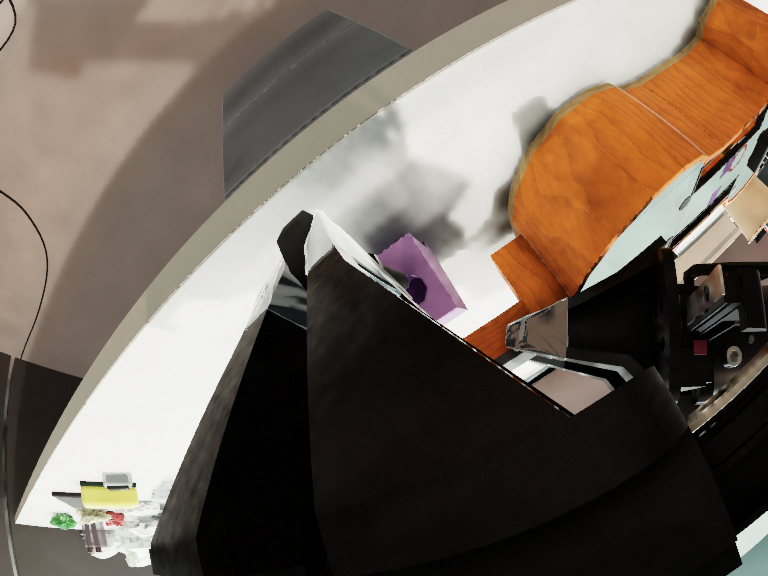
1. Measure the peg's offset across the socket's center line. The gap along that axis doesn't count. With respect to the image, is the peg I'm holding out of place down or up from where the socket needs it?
up
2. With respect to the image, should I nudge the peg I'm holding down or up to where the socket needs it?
down
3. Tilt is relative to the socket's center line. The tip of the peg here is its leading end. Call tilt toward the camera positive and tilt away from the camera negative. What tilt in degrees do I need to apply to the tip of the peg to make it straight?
-6°
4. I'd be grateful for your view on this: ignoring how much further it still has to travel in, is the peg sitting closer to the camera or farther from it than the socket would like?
farther
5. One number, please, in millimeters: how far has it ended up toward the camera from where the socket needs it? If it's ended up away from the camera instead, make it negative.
-3.0 mm
